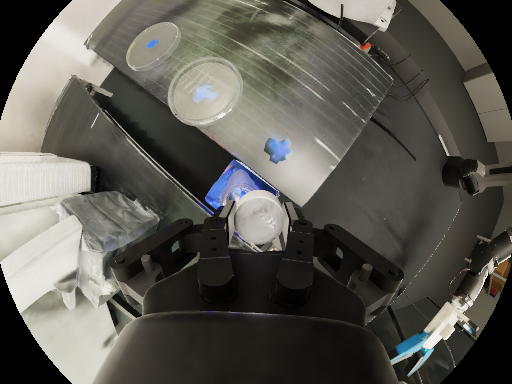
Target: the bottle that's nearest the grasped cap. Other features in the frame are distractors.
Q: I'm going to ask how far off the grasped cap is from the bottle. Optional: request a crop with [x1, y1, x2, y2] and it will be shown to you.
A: [200, 150, 330, 280]
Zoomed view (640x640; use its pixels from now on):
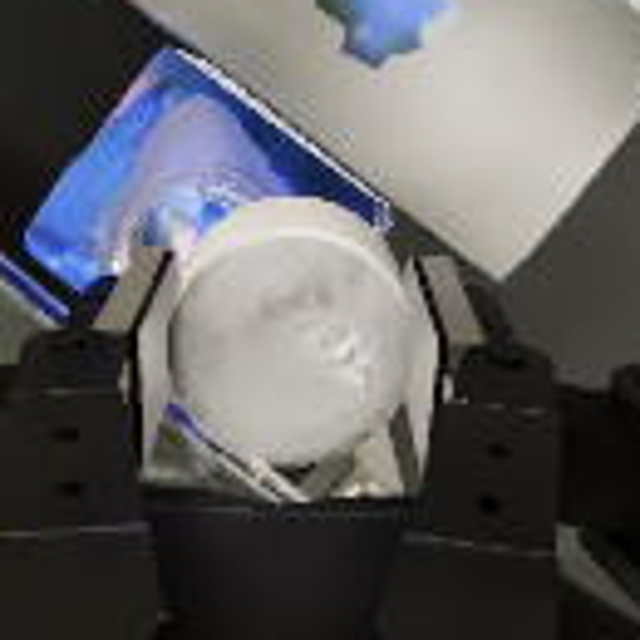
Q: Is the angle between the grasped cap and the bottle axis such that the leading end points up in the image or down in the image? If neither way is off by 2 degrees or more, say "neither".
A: up
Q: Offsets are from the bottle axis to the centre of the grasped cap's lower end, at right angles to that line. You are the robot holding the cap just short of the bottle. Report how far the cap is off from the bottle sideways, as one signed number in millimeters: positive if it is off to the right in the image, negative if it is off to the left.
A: +20.1 mm
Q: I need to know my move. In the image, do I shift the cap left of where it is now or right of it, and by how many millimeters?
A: Left of it, 20.1 mm
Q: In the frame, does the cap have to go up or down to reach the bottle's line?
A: It has to go up in the frame.
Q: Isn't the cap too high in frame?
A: No
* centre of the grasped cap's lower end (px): [291, 308]
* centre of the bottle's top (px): [193, 270]
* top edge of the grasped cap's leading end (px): [291, 195]
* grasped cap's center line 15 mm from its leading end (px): [291, 337]
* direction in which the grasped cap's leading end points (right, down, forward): [0.02, -0.20, 0.98]
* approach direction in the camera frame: [0.03, -0.12, 0.99]
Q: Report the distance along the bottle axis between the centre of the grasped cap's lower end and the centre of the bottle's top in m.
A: Can't tell exactly from nearly end-on: probably 0.0160 to 0.0350 m. A side view would settle it.
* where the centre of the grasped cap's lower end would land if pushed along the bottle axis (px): [292, 281]
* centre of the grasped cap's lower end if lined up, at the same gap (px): [178, 294]
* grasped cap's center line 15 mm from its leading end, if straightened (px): [290, 329]
